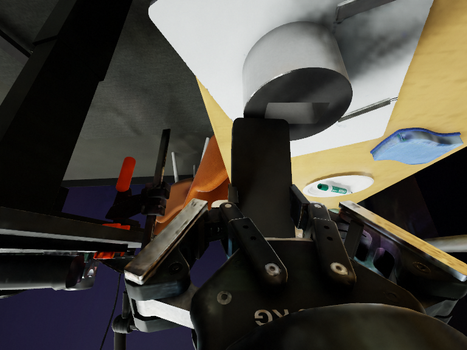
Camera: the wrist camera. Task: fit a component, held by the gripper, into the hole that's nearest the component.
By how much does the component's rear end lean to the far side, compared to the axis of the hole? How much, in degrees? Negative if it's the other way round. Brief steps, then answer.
Leading end at (258, 124)
50 mm back along its center line: (259, 174)
If it were straight, that would be at (261, 170)
The difference has a component of 4.0 px to the far side
At about 0.46 px/mm, that's 4.0 / 0.46 = 8.7 mm
Its rear end leans asin(8.7 / 50) = 10° that way, so its leading end points to the near side
=> 10

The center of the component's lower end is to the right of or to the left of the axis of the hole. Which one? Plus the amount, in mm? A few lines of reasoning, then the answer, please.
Leading end at (258, 124), hole at (294, 113)
Gap along the axis ≈ 3.3 mm
Pushed straight in, it lands at (258, 121)
Its miss has a component of 36.6 px left
Scale that way ≈ 1.08 px/mm
Offset = 36.6 / 1.08 = 33.9 mm
=> Left, 33.9 mm

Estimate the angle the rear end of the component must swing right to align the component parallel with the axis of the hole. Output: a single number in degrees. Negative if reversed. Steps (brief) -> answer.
Leading end at (258, 124)
50 mm back along its center line: (259, 174)
If it were straight, that would be at (261, 170)
The difference has a component of 3.5 px left
At about 1.12 px/mm, that's 3.5 / 1.12 = 3.1 mm
Its rear end leans asin(3.1 / 50) = 4° that way, so its leading end points right
=> 4

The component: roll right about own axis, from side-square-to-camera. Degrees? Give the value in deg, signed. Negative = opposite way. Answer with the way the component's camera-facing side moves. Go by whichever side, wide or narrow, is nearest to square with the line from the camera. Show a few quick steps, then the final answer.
Across its leading end, its midline runs from (234, 123) to (281, 125)
Square to the camera, that would run from (235, 125) to (282, 122)
So it's rolled about 11° right
=> 11

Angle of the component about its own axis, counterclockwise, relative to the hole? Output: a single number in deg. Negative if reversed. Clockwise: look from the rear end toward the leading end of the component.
-3

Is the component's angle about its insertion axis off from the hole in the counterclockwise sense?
No.
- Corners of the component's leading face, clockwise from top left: (235, 116), (286, 118), (278, 130), (234, 129)
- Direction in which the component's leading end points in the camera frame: [0.01, -0.98, 0.22]
